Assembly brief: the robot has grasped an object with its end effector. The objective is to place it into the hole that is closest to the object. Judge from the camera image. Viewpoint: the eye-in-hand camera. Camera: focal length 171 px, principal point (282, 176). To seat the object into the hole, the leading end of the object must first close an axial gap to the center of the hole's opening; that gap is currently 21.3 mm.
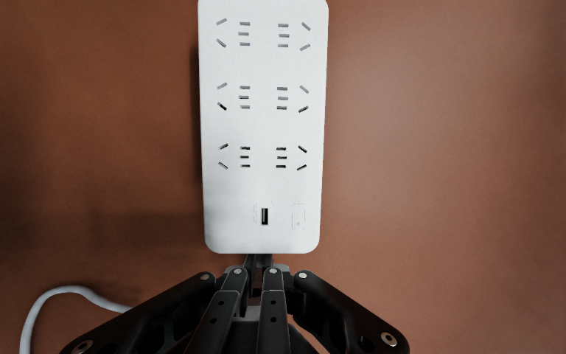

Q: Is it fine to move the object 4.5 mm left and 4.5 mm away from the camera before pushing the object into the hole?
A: No. That move goes the wrong way. Shift the object 4.5 mm left and 4.5 mm towards the camera. Then slide it straight in.
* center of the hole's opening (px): (254, 292)
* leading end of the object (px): (260, 265)
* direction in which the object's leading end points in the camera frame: [-0.02, 0.99, 0.11]
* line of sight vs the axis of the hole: 50 degrees
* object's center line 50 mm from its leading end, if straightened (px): (262, 208)
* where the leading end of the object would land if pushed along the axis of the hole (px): (260, 288)
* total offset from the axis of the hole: 6.4 mm
